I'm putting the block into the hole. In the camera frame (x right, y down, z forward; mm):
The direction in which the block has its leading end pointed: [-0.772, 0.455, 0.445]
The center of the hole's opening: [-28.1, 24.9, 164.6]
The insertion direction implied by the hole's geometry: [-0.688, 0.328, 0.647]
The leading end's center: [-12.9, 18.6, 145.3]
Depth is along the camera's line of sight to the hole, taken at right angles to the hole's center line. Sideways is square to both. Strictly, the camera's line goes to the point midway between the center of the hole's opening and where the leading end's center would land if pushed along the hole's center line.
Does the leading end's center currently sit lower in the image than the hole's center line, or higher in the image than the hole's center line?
Lower
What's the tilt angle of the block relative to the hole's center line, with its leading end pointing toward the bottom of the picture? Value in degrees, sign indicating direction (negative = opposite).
6.0
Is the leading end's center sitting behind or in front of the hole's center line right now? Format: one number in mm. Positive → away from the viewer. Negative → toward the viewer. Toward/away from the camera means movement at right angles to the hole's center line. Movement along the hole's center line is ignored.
-4.0
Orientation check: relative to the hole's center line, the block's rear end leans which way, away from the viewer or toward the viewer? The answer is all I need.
Away
